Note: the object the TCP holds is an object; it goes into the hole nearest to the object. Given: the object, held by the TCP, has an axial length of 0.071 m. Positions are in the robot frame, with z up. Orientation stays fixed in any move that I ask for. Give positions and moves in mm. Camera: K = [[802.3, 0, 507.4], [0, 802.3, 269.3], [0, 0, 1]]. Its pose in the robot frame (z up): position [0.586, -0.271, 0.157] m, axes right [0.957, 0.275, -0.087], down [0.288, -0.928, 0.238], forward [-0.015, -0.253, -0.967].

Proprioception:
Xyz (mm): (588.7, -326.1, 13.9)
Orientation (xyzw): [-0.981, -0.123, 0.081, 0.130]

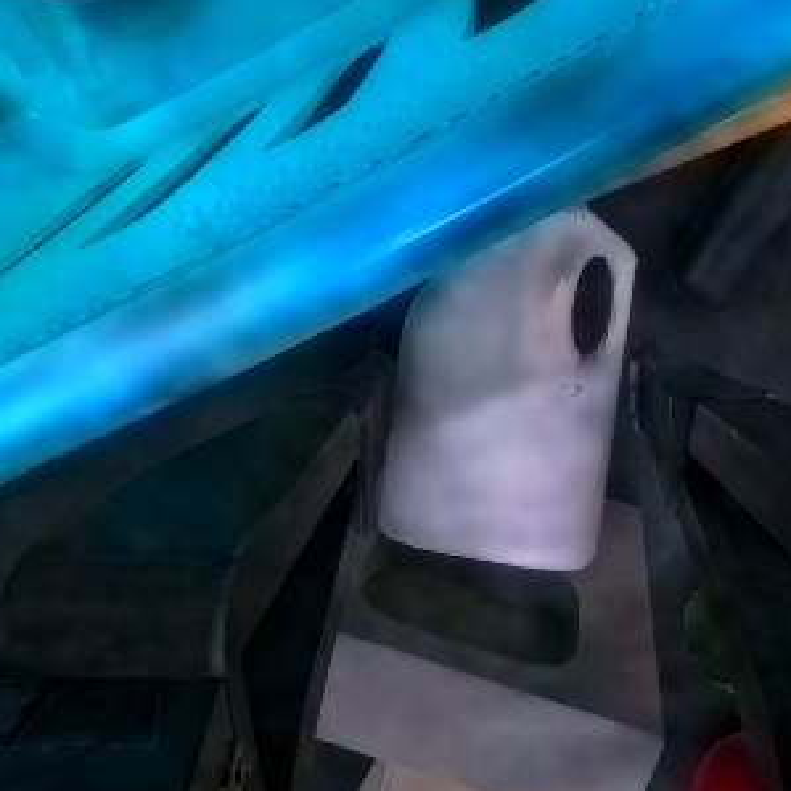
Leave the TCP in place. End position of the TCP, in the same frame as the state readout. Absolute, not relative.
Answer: (588.7, -326.1, 13.9)

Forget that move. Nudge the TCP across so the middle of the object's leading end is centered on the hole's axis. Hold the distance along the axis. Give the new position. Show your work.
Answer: Now at (588.7, -326.1, 13.9)
Move by (0.4, 0.0, -0.1)
x: 588.7 + 0.4 = 589.1
y: -326.1 + 0.0 = -326.1
z: 13.9 - 0.1 = 13.8
Final answer: (589.1, -326.1, 13.8)
